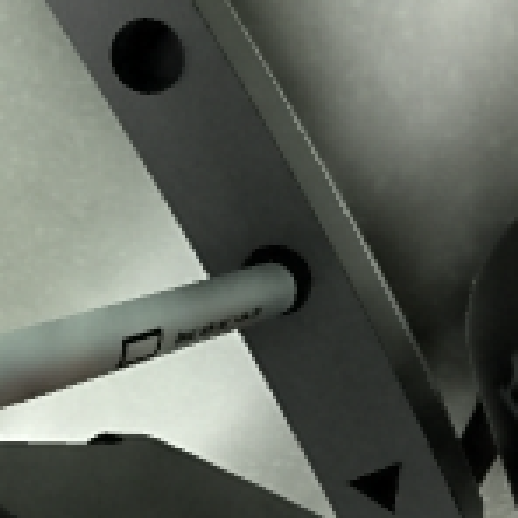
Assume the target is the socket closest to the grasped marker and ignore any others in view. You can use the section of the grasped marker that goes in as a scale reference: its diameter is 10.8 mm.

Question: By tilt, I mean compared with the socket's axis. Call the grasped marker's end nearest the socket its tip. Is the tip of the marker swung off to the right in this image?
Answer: Yes.

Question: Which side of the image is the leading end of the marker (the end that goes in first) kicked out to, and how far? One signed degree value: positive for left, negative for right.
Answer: -23°

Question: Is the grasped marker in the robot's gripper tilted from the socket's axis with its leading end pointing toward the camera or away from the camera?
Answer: Away

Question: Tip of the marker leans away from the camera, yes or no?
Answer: Yes

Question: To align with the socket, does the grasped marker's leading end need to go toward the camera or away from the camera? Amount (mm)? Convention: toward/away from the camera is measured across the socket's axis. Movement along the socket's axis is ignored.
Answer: Away, 0.5 mm
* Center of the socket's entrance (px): (275, 280)
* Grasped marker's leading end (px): (275, 287)
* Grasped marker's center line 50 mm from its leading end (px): (128, 333)
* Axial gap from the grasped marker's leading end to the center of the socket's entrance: 4.5 mm
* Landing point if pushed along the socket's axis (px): (278, 279)
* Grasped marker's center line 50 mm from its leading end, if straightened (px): (229, 399)
